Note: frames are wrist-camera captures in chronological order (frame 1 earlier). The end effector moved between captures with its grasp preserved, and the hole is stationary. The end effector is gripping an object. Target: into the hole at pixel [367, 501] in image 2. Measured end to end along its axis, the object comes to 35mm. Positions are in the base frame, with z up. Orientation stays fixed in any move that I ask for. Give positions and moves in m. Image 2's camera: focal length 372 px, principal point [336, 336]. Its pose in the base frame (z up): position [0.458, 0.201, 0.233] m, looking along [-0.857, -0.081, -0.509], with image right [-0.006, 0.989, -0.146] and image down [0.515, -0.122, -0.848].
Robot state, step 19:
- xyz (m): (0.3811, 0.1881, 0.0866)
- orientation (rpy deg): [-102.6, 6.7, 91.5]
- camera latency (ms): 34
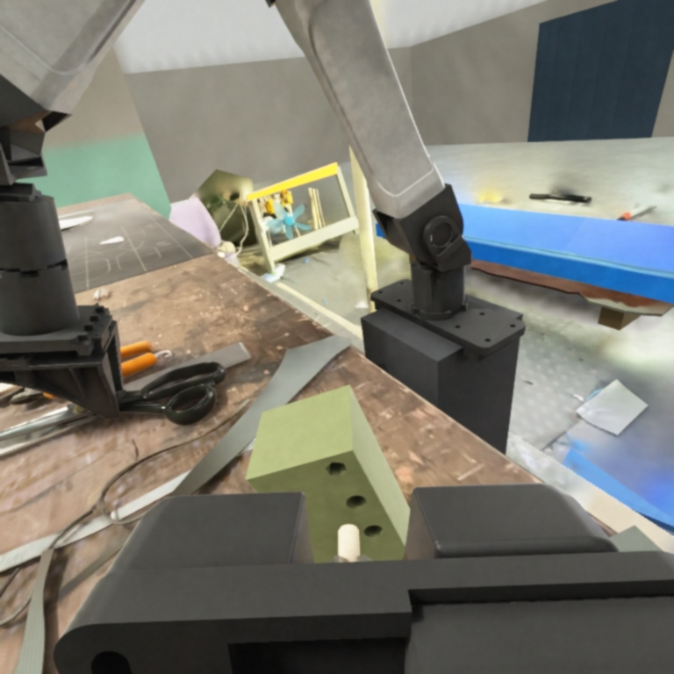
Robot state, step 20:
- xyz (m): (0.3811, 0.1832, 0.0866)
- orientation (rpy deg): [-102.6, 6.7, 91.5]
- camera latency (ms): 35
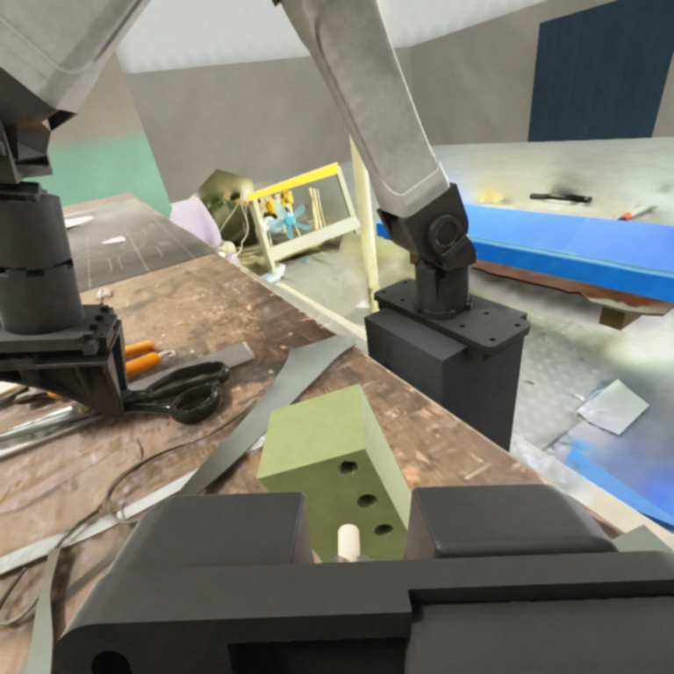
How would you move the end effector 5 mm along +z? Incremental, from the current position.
(0.0000, 0.0000, 0.0050)
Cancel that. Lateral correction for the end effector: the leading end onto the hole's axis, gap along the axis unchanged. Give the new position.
(0.3811, 0.1912, 0.0804)
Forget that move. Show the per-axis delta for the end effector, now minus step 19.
(0.0000, -0.0049, 0.0000)
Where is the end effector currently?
(0.3811, 0.1832, 0.0866)
